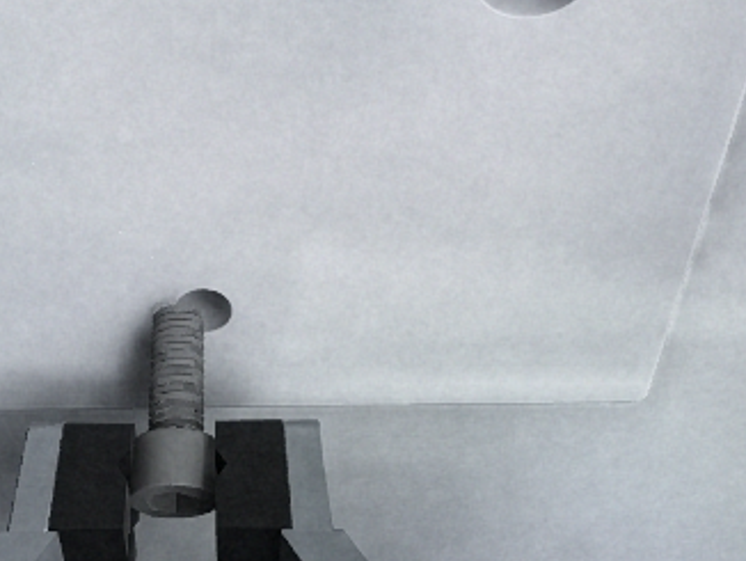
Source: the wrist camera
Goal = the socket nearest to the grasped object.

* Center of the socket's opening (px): (203,311)
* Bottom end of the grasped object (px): (178,318)
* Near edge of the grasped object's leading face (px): (178,304)
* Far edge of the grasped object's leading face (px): (178,331)
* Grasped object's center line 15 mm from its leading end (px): (176,409)
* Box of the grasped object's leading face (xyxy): [152, 304, 204, 331]
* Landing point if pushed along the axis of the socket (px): (178,310)
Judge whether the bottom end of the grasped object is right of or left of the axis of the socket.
Left
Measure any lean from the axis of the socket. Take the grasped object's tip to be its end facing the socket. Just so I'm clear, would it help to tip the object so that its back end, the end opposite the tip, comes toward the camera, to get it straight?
Yes
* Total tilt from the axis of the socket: 17°
